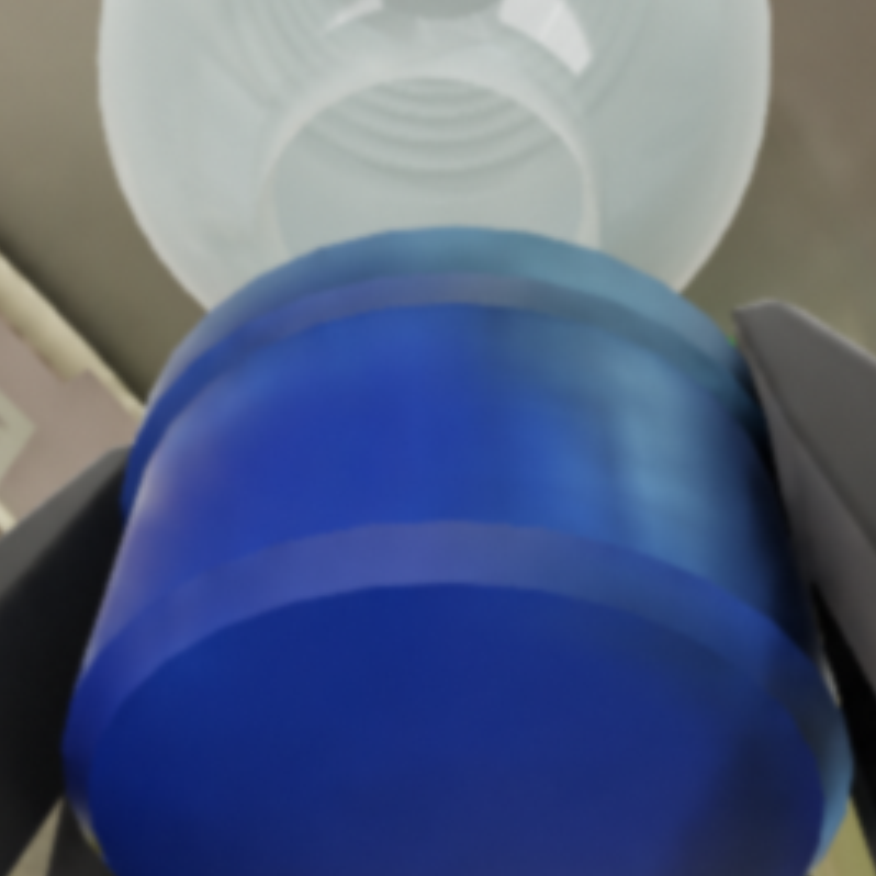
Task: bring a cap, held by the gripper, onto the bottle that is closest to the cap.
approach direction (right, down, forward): [0.02, -0.35, 0.94]

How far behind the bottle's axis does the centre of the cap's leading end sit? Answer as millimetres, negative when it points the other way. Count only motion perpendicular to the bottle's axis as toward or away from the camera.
5.1

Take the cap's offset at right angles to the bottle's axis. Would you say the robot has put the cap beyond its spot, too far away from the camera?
Yes
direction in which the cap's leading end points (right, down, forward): [0.03, -0.54, 0.84]
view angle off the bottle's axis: 20°
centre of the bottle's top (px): (426, 249)
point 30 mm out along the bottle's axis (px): (420, 448)

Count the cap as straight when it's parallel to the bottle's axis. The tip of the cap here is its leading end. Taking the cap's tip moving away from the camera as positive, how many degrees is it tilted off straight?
-12°
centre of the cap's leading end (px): (455, 497)
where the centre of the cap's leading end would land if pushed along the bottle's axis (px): (451, 311)
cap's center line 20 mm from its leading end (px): (452, 835)
